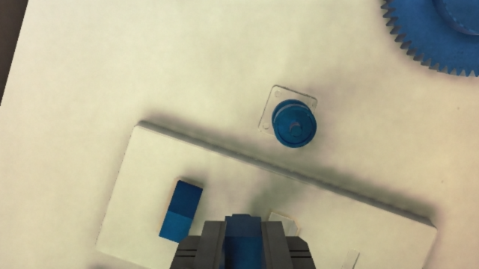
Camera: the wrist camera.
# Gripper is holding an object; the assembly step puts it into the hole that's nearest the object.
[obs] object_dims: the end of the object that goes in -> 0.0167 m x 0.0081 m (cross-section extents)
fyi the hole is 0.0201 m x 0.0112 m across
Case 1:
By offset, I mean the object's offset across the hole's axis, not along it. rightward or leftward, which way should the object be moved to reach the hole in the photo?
rightward
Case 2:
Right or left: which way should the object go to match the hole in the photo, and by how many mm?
Right, 12 mm
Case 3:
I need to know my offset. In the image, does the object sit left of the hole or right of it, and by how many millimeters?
Left of it, 12 mm
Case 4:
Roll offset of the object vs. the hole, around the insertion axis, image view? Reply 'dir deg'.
ccw 19
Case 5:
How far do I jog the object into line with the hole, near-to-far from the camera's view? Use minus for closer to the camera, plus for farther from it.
+5 mm
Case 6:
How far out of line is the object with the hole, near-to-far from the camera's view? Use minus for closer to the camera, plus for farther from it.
-5 mm
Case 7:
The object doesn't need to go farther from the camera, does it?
Yes, it does.
